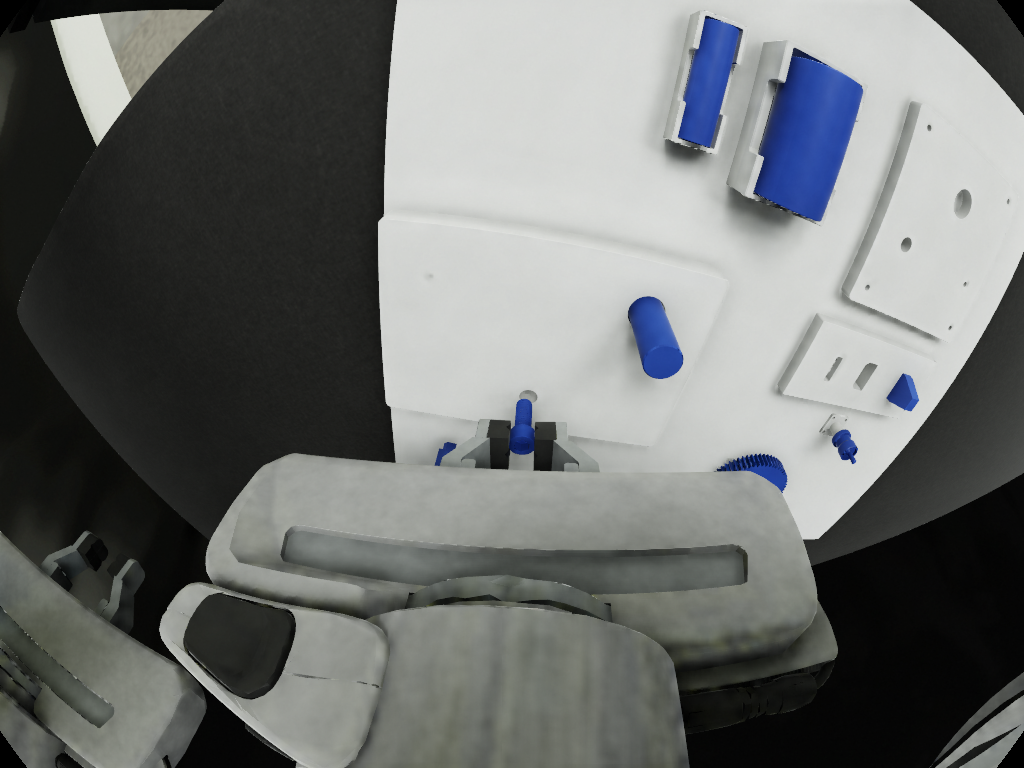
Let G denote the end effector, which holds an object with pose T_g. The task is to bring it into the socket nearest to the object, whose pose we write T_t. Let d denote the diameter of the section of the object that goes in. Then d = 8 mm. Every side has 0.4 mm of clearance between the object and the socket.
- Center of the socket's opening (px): (528, 397)
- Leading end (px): (524, 404)
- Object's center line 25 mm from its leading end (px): (522, 440)
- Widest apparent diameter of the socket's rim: 18 px
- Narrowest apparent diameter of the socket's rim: 13 px
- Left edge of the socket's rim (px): (519, 396)
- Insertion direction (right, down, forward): [0.08, -0.63, 0.77]
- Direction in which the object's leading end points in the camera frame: [0.06, -0.63, 0.78]
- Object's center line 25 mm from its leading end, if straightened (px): (520, 441)
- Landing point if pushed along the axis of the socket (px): (524, 401)
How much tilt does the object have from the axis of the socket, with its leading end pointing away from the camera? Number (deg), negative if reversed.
1
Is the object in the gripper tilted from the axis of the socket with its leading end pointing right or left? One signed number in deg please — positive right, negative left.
-1
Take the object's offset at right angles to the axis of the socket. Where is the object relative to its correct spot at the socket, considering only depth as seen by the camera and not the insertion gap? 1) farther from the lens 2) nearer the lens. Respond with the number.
1
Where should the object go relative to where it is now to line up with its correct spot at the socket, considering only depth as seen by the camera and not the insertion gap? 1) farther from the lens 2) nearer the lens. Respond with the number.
2
